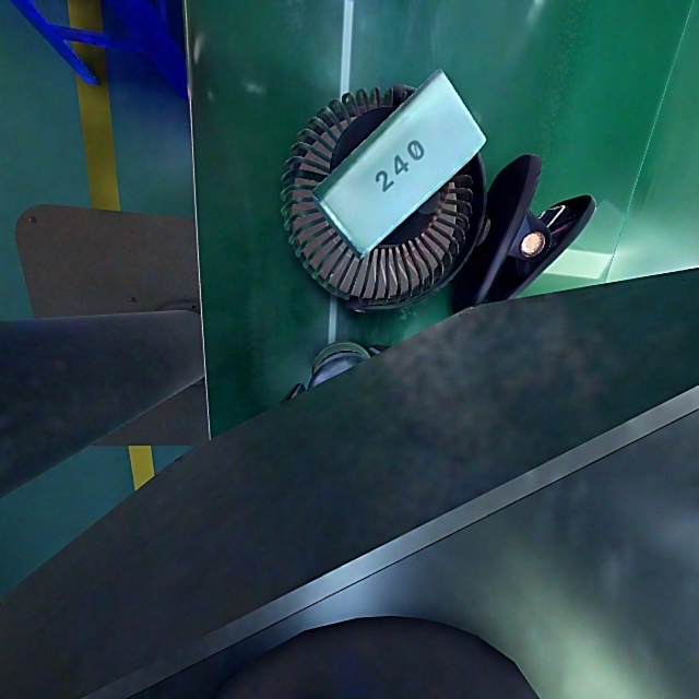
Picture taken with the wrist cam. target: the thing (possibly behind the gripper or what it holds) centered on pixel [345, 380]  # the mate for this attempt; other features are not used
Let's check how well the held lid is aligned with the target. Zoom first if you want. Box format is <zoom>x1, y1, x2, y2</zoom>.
<zoom>280, 310, 410, 440</zoom>
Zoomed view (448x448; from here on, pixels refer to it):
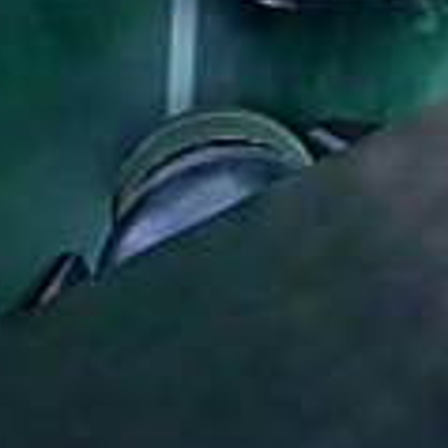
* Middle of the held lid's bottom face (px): x=235, y=274
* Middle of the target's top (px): x=226, y=242
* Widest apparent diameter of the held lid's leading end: 261 px
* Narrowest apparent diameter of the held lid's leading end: 250 px
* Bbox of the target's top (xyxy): [112, 133, 336, 345]
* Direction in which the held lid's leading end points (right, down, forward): [-0.06, -0.13, 0.99]
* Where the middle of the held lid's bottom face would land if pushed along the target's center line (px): x=229, y=246
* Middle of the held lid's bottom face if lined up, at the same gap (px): x=231, y=269
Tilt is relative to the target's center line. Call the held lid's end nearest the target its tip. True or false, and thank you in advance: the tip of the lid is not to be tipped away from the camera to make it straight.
True
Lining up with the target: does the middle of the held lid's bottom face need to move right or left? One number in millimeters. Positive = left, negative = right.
0.6
